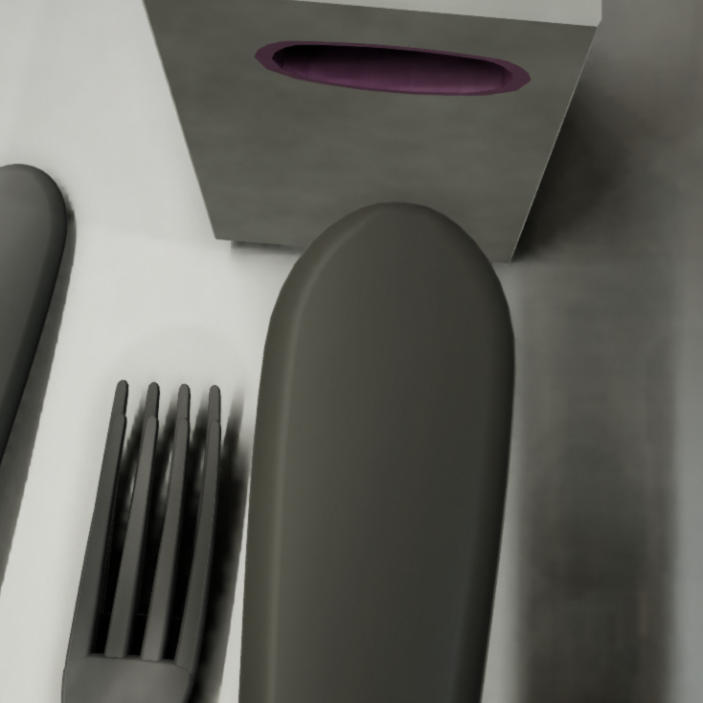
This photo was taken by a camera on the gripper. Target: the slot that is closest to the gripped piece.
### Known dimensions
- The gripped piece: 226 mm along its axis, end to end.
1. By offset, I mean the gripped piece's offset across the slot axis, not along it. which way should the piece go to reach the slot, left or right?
left
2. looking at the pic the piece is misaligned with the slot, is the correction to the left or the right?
to the left
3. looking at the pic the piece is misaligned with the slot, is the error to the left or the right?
to the right
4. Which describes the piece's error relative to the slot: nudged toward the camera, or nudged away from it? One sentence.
It's nudged toward the camera.
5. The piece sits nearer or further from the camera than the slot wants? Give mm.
Nearer, 3 mm.
